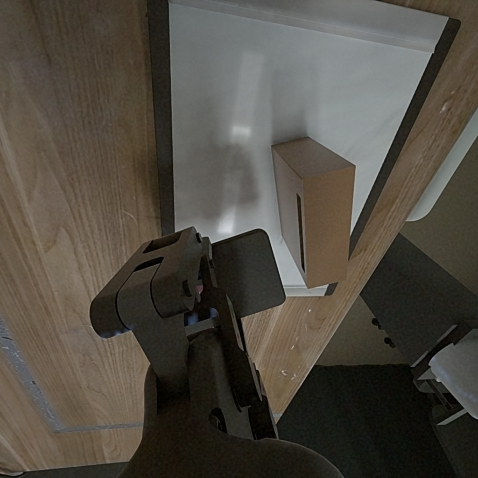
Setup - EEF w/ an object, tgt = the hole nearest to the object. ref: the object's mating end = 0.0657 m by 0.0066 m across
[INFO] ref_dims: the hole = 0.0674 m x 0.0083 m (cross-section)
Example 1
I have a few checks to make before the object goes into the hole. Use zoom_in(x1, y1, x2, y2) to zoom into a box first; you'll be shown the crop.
zoom_in(130, 140, 350, 360)
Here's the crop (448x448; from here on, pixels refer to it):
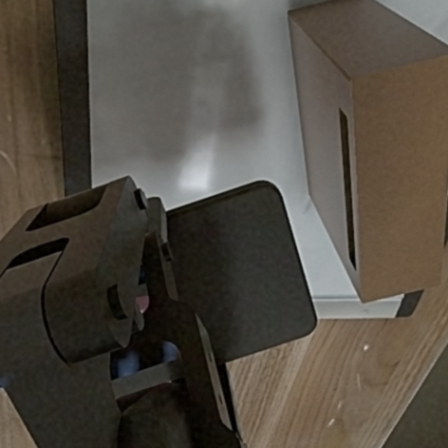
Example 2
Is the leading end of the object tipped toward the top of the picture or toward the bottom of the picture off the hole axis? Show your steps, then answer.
Leading end at (299, 257)
30 mm back along its center line: (221, 283)
If it were straight, that would be at (218, 276)
The difference has a component of 7.6 px toward the bottom of the picture
At about 2.79 px/mm, that's 7.6 / 2.79 = 2.7 mm
Its tail end leans asin(2.7 / 30) = 5° that way, so its leading end points toward the top of the picture
Final answer: up
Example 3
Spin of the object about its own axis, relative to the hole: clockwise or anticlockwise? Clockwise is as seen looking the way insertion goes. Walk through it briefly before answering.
Across its leading end, its midline runs from (278, 183) to (318, 321)
Matched to the hole, that would run from (282, 192) to (313, 310)
So it's rolled about 12° anticlockwise
Final answer: anticlockwise
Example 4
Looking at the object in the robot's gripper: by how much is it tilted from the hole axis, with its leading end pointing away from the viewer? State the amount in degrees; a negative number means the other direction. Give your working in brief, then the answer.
If it were straight, the object would be seen about 84° from end-on
It's seen about 85° from end-on
Its tail end leans 85 - 84 = 1° away from the viewer, so its leading end points toward the viewer
Final answer: -1
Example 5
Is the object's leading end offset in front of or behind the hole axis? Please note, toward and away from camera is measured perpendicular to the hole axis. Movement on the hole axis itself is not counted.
behind
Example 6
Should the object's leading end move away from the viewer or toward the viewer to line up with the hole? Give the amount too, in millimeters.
toward, 4.5 mm
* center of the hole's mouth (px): (348, 197)
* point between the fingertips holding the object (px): (169, 297)
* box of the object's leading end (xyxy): [276, 180, 320, 326]
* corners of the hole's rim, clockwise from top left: (338, 106), (347, 117), (356, 272), (349, 258)
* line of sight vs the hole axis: 77 degrees
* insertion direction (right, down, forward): [0.97, -0.23, -0.01]
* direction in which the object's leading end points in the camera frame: [0.95, -0.32, -0.02]
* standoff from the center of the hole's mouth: 21.5 mm
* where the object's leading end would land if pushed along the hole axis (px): (357, 243)
